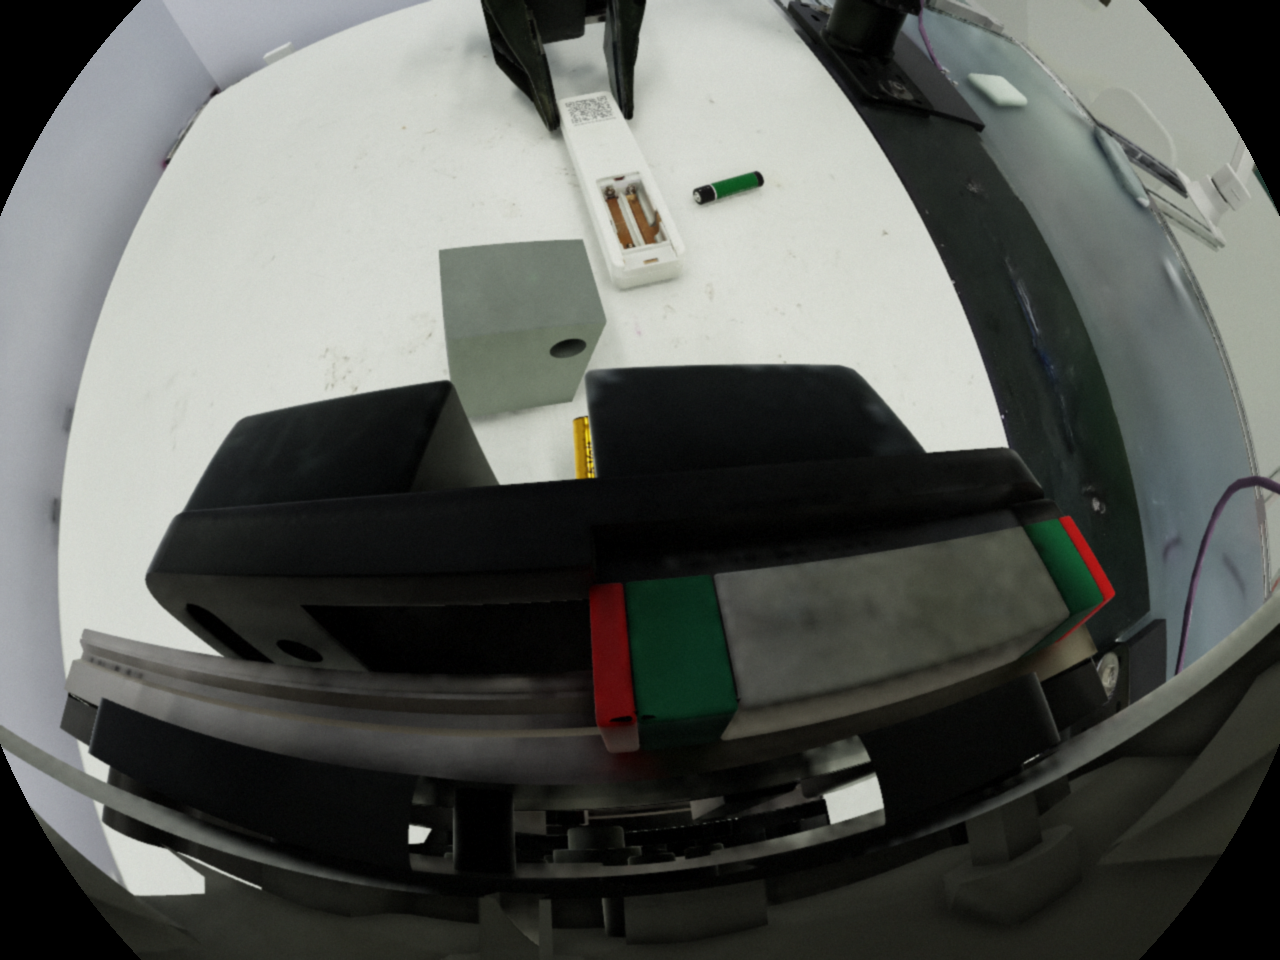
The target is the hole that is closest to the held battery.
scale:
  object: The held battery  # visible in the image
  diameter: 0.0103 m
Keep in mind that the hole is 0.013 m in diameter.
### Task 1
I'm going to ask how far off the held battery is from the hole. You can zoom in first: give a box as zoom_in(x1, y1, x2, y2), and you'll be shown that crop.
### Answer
zoom_in(460, 320, 670, 530)
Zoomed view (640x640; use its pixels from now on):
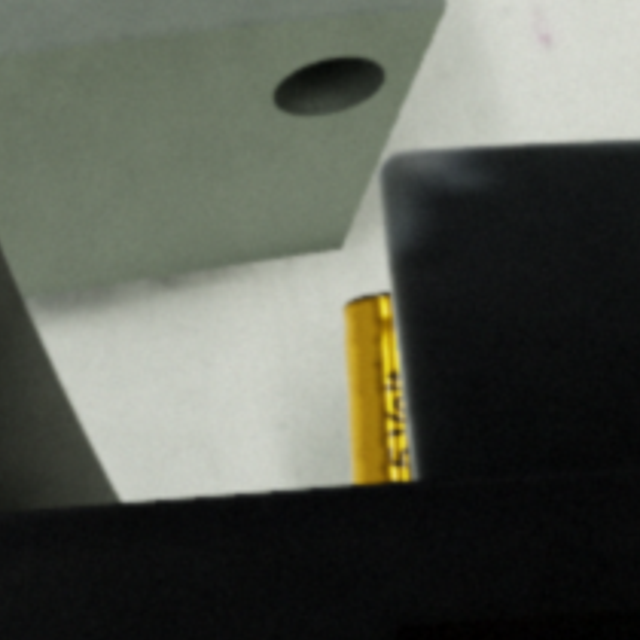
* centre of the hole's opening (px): [329, 87]
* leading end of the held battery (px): [388, 302]
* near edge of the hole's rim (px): [322, 60]
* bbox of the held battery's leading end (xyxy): [341, 290, 435, 313]
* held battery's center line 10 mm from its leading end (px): [393, 392]
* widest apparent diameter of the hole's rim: 114 px
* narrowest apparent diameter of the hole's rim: 54 px
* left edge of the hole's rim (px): [273, 101]
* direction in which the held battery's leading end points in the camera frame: [-0.07, -0.99, 0.11]
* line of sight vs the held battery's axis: 76°
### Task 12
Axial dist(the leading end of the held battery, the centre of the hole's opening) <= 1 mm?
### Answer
no
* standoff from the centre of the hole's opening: 26.3 mm
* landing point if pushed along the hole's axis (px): [336, 95]
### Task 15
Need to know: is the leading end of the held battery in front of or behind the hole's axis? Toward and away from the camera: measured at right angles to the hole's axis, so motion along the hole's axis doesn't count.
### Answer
behind
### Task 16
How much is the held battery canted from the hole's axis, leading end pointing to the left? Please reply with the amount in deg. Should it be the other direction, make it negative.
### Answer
-11
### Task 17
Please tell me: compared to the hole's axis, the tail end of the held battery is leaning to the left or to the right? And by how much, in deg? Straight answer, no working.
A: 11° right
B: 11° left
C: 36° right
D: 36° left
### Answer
B
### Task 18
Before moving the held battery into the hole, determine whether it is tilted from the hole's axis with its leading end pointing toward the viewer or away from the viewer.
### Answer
toward
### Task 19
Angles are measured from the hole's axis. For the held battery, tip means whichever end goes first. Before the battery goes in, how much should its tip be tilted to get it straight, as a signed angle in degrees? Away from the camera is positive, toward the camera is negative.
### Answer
+6°
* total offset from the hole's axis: 2.5 mm
